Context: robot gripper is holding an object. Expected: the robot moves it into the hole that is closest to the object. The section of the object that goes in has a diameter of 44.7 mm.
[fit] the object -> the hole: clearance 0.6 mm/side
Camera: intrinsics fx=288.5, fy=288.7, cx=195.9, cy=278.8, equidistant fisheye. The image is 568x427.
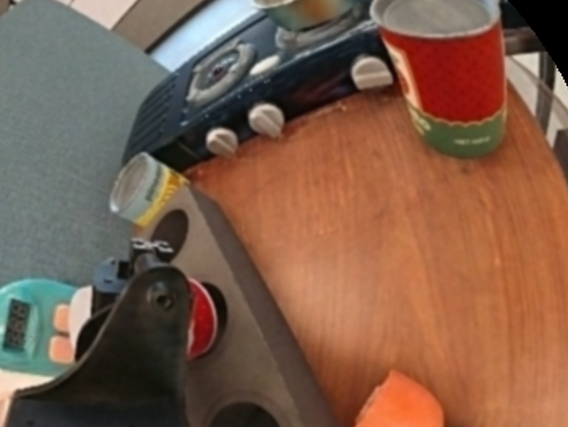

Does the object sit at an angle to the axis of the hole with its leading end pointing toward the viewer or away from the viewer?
away

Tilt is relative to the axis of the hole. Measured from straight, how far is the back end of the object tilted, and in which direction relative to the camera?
8.0°, toward the camera

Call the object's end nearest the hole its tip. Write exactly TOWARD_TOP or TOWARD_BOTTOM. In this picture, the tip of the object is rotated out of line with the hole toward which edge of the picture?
TOWARD_TOP

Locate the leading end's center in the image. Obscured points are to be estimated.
(186, 317)

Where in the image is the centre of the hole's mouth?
(196, 320)

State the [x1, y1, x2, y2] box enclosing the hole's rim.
[170, 282, 227, 360]

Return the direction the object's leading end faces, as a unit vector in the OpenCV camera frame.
[0.65, -0.07, 0.75]

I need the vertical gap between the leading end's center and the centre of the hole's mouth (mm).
8.4 mm

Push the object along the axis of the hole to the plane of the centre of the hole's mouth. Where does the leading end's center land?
(196, 319)
